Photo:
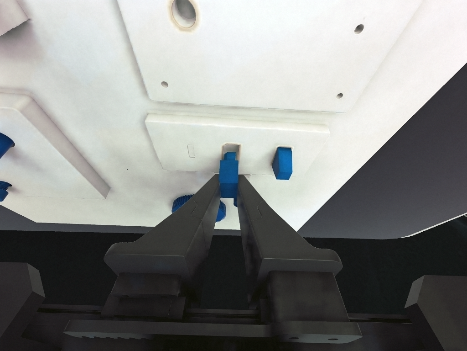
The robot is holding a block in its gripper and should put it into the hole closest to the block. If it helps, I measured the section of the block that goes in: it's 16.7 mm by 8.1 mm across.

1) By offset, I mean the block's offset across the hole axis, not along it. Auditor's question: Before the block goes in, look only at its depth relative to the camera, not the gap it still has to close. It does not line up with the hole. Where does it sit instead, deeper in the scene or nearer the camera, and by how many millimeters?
Deeper in the scene, 2.9 mm

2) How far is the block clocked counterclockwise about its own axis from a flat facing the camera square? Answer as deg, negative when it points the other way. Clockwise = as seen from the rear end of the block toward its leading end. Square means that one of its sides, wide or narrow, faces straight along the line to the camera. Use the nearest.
2

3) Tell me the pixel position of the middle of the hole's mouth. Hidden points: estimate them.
[230, 154]

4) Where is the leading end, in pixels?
[230, 159]

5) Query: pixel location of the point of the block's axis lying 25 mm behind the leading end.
[228, 189]

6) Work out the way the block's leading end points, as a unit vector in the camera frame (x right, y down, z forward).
[0.03, -0.85, 0.53]

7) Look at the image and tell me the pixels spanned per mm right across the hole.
1.4

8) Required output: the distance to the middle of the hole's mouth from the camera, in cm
14.3 cm

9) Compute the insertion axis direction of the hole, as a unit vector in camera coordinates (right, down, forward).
[0.01, -0.82, 0.57]

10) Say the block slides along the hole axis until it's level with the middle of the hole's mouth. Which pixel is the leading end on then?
[230, 156]

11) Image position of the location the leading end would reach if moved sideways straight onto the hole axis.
[230, 156]

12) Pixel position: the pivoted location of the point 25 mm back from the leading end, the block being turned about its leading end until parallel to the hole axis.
[229, 189]
